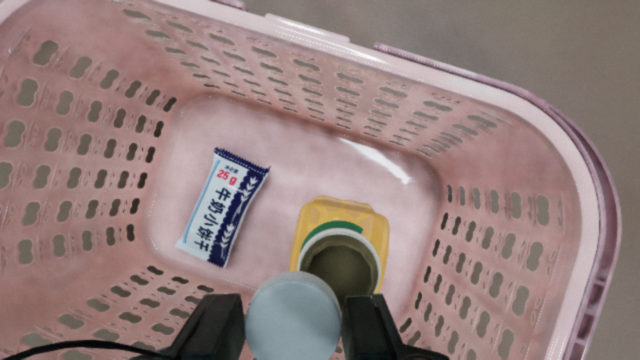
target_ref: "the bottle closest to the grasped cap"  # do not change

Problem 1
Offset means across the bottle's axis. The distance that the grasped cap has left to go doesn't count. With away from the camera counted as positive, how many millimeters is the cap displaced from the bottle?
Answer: 15.6 mm
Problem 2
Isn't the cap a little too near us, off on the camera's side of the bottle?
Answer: No
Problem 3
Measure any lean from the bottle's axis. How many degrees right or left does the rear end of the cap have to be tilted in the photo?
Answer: 4° left.
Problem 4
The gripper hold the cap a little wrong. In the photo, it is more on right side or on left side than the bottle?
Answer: Left side
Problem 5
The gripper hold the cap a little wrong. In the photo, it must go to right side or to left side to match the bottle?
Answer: Right side
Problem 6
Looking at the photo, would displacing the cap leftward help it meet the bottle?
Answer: No
